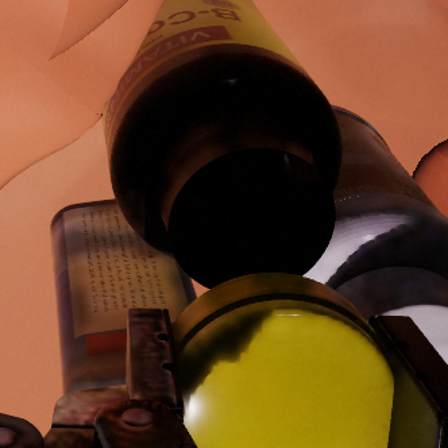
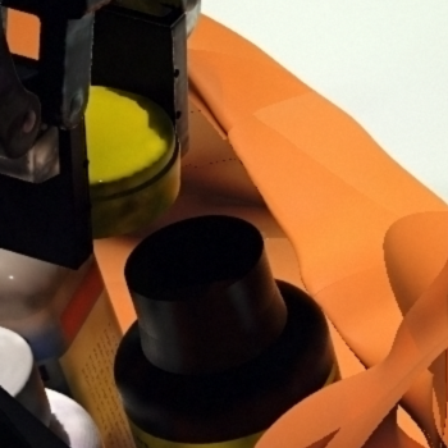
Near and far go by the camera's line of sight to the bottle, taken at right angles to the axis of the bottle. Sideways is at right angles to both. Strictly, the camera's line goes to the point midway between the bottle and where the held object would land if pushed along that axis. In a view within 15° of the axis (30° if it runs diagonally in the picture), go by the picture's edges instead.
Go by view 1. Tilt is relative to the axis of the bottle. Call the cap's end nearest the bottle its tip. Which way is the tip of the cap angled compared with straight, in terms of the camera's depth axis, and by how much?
Away from the camera, 11°

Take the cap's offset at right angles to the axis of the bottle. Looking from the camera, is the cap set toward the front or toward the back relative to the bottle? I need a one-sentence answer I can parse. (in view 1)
It is set toward the back.

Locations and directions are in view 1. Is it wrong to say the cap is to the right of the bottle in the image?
Yes

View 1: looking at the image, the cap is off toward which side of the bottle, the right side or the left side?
the left side

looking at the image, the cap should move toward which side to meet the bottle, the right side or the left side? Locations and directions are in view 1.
the right side
